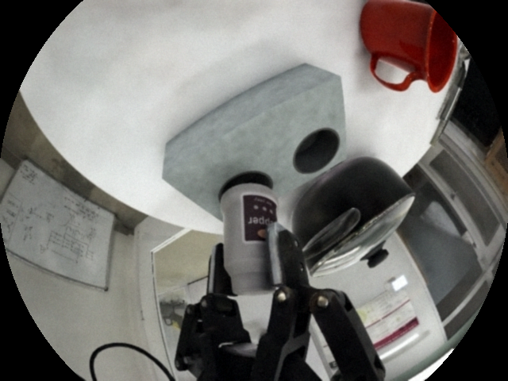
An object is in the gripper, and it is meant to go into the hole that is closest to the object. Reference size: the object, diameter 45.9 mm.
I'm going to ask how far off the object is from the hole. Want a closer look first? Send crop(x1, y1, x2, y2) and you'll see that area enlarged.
crop(130, 70, 380, 320)
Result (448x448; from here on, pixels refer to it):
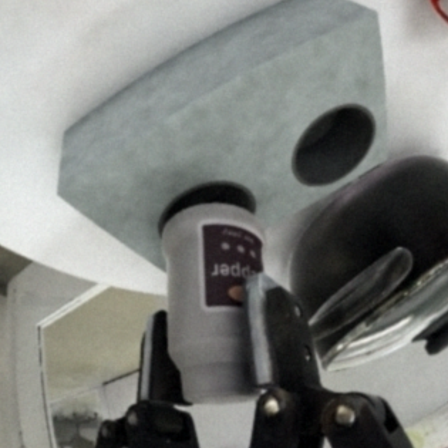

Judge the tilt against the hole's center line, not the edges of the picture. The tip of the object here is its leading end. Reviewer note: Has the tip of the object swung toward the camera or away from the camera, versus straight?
The tip has swung 3.6° away from the camera.

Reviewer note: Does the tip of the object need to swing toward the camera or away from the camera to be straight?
The tip needs to swing 3.6° toward the camera.

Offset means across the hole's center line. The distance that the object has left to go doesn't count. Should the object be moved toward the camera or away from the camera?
away from the camera

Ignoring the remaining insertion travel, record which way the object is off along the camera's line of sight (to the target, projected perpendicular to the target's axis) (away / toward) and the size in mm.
Toward, 7.5 mm
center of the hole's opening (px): (208, 220)
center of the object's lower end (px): (213, 237)
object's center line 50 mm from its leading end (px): (217, 346)
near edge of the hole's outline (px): (196, 189)
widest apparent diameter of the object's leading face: 102 px
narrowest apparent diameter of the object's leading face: 63 px
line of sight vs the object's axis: 52.8 degrees
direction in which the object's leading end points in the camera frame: [-0.04, -0.75, 0.66]

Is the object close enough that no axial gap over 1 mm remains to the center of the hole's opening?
no
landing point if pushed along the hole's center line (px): (203, 211)
